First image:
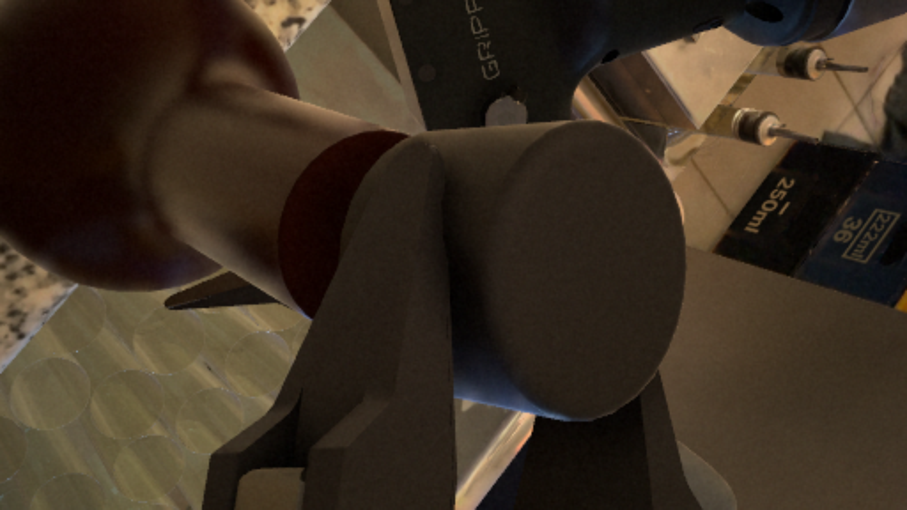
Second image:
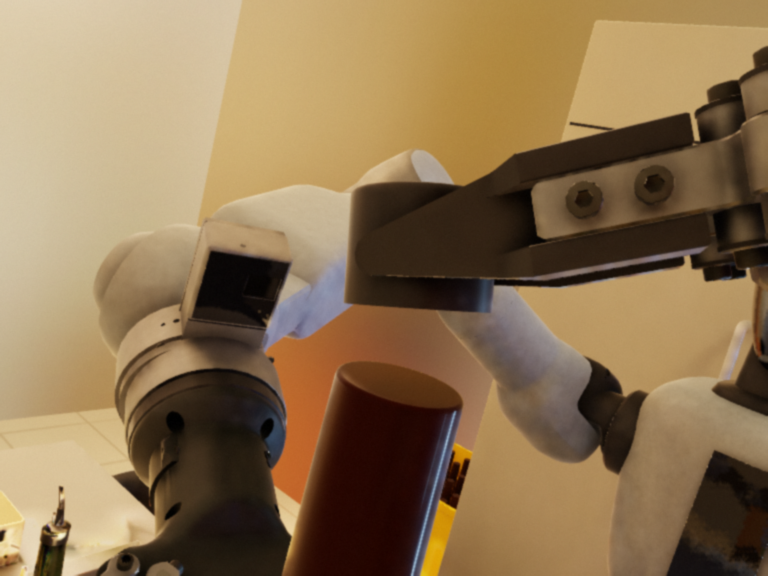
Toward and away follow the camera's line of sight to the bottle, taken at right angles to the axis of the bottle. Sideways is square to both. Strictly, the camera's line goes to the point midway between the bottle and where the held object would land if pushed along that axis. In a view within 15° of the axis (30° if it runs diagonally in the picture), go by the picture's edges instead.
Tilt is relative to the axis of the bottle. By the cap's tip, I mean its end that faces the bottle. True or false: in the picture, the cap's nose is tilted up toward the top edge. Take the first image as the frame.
False
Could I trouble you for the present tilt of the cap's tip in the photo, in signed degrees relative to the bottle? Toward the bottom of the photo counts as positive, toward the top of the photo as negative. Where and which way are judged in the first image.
+13°
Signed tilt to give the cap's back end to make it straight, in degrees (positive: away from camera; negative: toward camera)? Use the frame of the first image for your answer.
-6°
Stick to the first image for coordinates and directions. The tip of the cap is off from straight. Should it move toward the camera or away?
away
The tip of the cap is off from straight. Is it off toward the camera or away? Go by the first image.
toward
